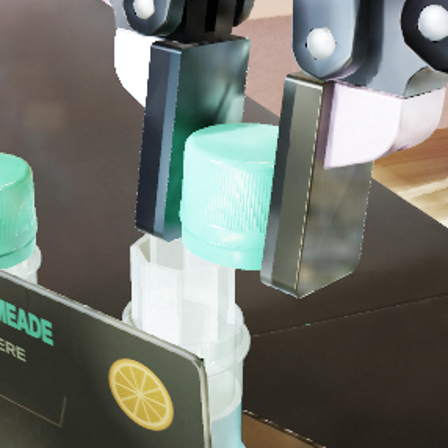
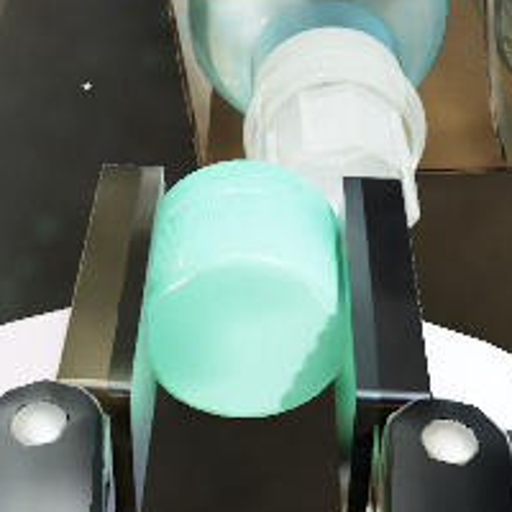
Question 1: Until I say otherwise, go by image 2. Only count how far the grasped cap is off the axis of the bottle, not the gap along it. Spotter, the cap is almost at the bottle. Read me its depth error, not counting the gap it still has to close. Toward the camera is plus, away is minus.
-1.9 mm
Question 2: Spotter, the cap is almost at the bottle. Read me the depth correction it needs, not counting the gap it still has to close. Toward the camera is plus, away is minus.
+1.9 mm
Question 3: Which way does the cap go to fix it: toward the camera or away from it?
Toward the camera, 1.9 mm.
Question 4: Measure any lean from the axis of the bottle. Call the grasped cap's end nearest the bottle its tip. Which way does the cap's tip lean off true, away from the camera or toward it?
Toward
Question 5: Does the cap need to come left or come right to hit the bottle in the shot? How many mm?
Right, 13.2 mm
